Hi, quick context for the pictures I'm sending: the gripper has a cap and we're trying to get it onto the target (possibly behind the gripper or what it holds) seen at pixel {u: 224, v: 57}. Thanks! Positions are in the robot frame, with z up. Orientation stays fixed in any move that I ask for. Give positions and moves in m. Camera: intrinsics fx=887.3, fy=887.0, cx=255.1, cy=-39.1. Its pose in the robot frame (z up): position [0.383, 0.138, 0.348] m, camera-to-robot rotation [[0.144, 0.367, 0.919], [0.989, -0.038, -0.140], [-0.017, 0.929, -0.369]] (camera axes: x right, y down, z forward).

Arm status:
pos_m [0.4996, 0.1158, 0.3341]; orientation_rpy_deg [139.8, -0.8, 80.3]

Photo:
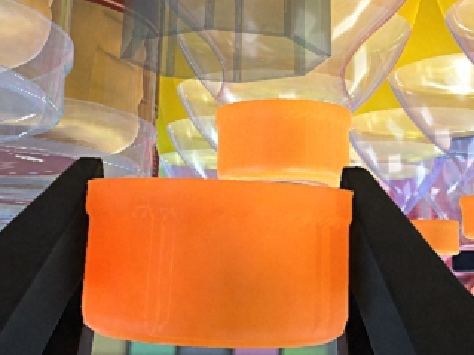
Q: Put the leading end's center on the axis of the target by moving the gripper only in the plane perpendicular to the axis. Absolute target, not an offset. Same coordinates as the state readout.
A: [0.4975, 0.1161, 0.3341]

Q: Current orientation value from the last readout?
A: [139.8, -0.8, 80.3]
